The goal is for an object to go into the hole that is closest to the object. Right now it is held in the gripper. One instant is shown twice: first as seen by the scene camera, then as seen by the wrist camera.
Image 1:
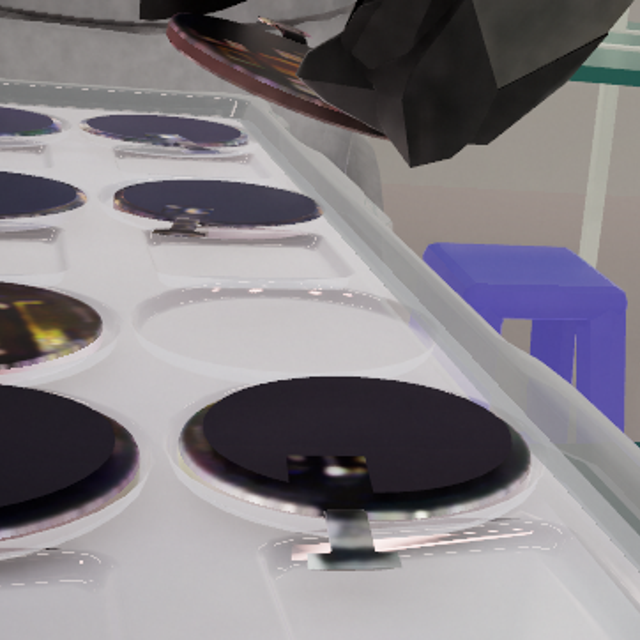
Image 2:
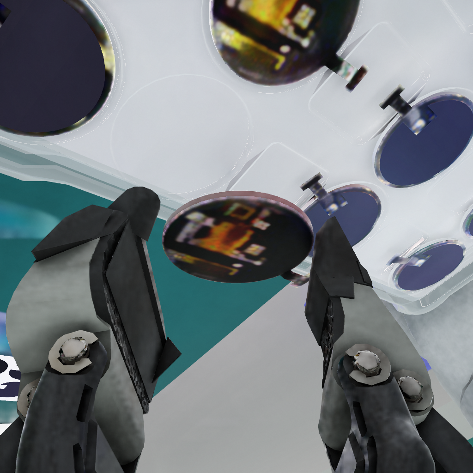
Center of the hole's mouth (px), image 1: [288, 322]
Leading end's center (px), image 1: [302, 86]
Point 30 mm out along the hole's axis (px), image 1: [297, 141]
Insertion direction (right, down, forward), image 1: [-0.12, 0.94, 0.32]
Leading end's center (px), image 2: [237, 238]
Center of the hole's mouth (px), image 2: [184, 144]
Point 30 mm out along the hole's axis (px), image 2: [204, 202]
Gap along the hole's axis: 36.9 mm
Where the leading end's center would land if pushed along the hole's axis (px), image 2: [210, 166]
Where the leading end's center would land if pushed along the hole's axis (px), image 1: [292, 298]
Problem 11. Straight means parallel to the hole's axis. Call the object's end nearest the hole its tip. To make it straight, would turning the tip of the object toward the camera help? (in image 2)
No
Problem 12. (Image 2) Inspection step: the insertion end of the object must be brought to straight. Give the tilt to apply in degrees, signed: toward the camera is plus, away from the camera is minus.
-4°
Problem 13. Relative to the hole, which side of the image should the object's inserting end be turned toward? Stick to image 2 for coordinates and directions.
Left
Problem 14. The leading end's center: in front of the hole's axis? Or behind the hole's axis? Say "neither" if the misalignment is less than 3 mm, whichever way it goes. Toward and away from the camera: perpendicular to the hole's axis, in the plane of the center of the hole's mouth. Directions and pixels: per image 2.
Behind
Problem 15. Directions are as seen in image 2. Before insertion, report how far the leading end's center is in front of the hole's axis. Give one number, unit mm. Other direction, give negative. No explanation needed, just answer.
-12.6
